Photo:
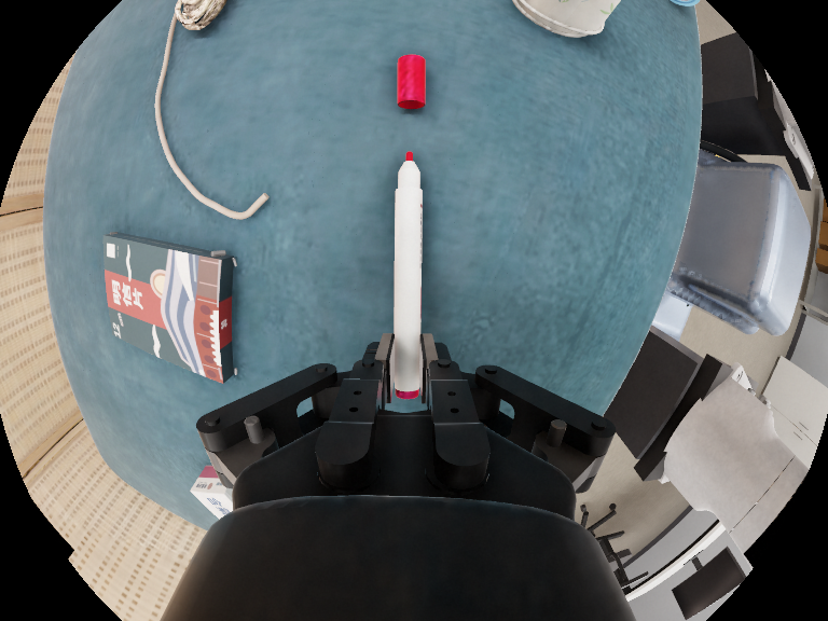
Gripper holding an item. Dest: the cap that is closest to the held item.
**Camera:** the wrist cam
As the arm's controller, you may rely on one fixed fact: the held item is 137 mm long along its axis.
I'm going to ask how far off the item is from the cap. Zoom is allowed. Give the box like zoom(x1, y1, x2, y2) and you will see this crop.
zoom(330, 90, 460, 220)
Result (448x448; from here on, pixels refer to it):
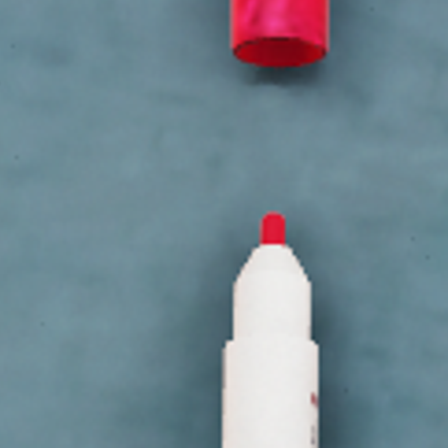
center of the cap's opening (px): (280, 53)
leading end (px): (273, 214)
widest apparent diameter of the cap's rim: 83 px
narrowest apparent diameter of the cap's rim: 26 px
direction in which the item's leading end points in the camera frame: [0.01, -1.00, -0.07]
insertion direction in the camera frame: [0.00, -0.94, -0.34]
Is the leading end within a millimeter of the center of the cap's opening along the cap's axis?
no
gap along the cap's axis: 29 mm
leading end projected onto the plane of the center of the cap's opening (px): (273, 57)
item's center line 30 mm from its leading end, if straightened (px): (273, 390)
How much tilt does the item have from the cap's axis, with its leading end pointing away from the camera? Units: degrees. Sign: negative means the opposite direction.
16
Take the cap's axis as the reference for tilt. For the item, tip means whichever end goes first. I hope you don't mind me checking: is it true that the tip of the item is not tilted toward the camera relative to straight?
Yes
